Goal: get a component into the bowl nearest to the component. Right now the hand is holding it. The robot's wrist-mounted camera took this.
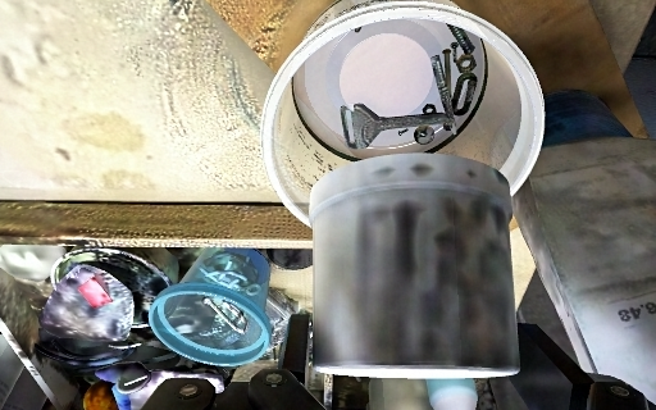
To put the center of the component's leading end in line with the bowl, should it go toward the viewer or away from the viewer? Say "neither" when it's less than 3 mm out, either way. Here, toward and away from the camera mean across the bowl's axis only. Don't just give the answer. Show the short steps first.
Leading end at (406,200), bowl at (398,150)
Gap along the axis ≈ 31.6 mm
Pushed straight in, it lands at (398,150)
Its miss has a component of 0.3 px toward the viewer
Scale that way ≈ 1.99 px/mm
Offset = 0.3 / 1.99 = 0.2 mm
Answer: neither
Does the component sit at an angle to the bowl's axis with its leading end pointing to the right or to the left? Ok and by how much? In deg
right, 7 degrees
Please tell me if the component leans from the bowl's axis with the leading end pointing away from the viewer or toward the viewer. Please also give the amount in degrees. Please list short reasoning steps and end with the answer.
If it were straight, the component would be seen about 41° from end-on
It's seen about 67° from end-on
Its rear end leans 67 - 41 = 26° away from the viewer, so its leading end points toward the viewer
Answer: toward, 26 degrees
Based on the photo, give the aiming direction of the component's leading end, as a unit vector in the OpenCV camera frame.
[0.02, -0.92, 0.38]
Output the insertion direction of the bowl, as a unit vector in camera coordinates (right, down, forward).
[0.01, -0.65, 0.76]
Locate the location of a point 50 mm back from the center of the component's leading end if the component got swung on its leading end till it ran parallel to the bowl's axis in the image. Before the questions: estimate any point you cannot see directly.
(426,313)
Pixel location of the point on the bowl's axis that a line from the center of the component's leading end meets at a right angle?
(406,200)
